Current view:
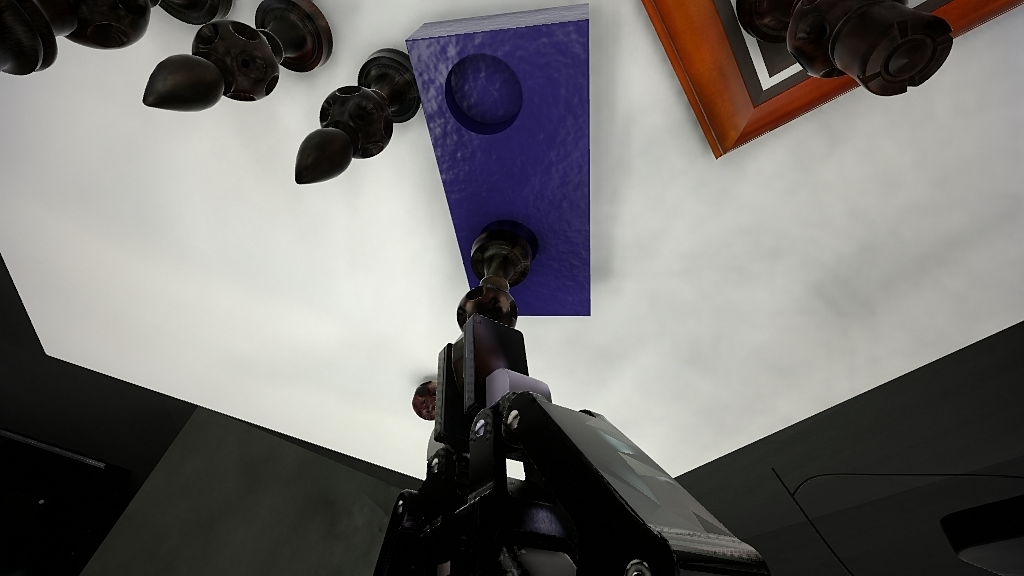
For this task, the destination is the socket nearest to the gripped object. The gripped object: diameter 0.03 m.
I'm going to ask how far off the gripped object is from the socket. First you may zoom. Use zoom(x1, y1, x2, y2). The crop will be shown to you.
zoom(390, 190, 570, 370)
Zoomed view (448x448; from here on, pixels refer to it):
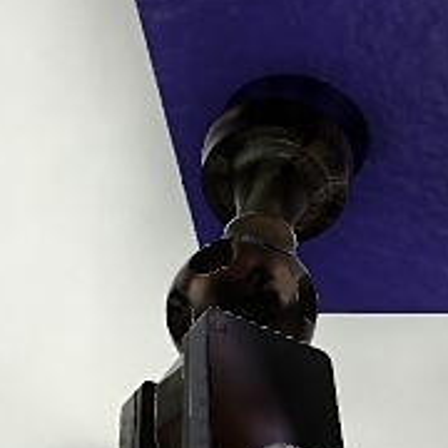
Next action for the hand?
Swing the gripped object's rear end 5° farther from the camera, pivoting on its leading end. Move the gripped object 0.19 cm right. Then guide it straight in.
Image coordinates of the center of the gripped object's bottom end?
(278, 160)
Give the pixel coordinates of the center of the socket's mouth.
(293, 137)
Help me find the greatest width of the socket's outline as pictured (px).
153 px
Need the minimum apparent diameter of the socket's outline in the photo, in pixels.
120 px
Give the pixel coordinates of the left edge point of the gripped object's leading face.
(204, 144)
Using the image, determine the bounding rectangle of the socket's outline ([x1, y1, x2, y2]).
[218, 73, 369, 195]
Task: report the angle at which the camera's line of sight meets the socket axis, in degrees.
38°
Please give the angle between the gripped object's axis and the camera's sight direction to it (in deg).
35°
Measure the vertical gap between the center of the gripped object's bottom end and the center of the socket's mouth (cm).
0.81 cm
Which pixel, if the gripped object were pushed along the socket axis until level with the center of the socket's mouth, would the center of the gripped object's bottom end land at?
(284, 135)
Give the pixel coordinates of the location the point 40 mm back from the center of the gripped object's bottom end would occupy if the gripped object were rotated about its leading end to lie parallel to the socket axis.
(246, 305)
